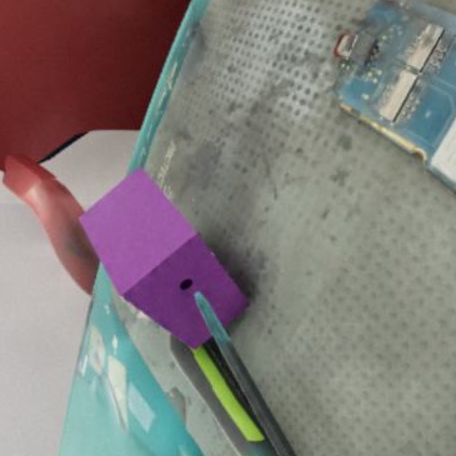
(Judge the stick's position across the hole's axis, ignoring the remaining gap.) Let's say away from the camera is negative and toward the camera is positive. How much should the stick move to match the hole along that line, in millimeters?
-5.9 mm

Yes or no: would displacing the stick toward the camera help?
No

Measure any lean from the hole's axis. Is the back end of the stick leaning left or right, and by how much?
Left, 6.5°

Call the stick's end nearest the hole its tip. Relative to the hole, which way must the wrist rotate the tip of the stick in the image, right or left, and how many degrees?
Left, 6.5 degrees

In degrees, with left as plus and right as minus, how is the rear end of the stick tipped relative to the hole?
+6.5°
